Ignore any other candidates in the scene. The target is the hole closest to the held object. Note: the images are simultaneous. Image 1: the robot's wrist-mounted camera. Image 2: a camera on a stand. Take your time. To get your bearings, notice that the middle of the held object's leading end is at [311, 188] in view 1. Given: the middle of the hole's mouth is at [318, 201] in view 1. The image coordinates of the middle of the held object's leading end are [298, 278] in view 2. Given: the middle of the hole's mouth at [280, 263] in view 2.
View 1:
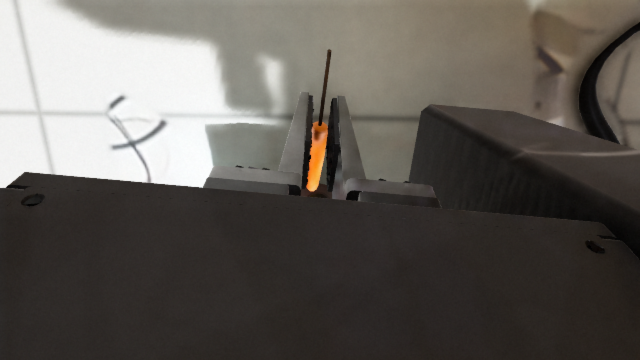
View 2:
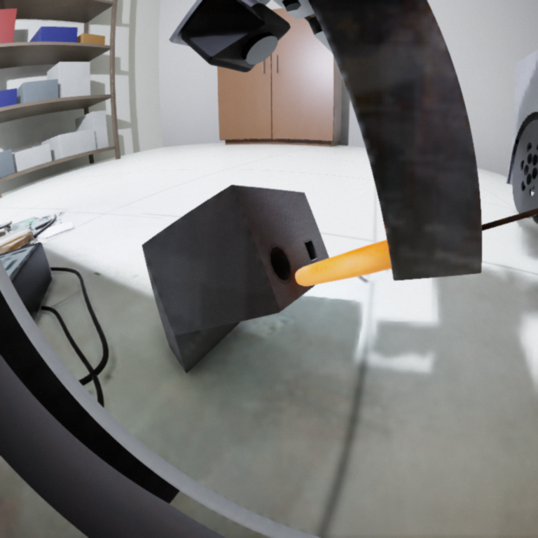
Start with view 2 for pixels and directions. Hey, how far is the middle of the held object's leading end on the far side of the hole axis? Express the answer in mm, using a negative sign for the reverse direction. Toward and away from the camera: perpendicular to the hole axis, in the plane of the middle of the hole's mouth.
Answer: 6.6

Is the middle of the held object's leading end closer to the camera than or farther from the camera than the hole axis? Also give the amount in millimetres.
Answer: 6.6 mm farther

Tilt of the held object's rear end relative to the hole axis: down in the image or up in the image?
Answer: down

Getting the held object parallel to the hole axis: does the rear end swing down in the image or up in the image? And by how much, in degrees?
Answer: 2 degrees up

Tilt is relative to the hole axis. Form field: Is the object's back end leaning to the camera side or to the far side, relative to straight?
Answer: The back end leans 4° to the camera side.

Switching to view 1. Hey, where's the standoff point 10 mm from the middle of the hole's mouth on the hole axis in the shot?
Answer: [318, 189]

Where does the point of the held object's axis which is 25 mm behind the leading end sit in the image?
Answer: [315, 156]

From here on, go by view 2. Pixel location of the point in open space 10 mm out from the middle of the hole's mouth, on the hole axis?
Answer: [306, 254]

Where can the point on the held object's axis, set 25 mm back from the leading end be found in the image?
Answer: [364, 260]

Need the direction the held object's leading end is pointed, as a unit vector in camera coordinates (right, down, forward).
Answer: [-0.78, 0.24, 0.58]

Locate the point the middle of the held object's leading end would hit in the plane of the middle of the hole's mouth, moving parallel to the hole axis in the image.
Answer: [295, 279]

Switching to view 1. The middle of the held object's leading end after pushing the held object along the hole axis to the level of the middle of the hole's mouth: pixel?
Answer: [311, 189]

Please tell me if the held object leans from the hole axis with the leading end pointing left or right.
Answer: left

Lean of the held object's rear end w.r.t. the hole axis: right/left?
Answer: right
